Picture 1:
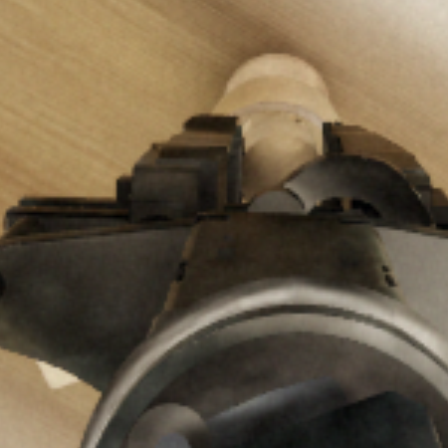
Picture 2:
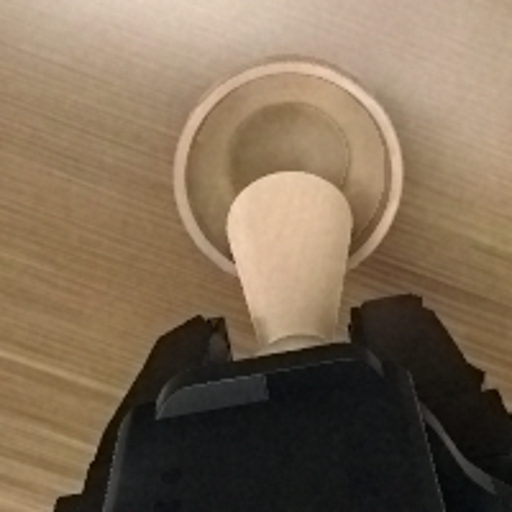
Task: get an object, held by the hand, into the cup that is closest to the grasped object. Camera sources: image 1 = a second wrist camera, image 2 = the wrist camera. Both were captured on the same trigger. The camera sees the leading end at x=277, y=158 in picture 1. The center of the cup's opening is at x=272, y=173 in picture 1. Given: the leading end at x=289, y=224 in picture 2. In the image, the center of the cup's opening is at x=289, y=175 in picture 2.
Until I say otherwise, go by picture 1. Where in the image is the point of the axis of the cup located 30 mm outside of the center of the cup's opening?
x=269, y=228
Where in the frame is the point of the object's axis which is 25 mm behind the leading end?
x=279, y=166
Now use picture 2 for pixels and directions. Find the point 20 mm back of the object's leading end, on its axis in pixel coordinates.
x=293, y=285
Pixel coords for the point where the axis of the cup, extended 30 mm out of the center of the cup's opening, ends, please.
x=290, y=199
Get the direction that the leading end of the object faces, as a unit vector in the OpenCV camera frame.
[-0.11, -0.41, 0.90]
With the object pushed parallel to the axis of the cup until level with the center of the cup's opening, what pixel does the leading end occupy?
x=289, y=218
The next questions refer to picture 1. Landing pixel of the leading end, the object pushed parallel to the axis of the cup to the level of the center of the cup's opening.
x=277, y=147
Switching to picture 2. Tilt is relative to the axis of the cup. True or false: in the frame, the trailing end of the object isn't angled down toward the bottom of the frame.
False
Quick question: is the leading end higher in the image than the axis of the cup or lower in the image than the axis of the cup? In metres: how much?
0.0089 m lower
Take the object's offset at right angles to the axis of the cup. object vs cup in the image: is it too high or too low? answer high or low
low
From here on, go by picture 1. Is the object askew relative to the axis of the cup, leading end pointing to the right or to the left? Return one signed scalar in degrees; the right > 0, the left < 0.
-1
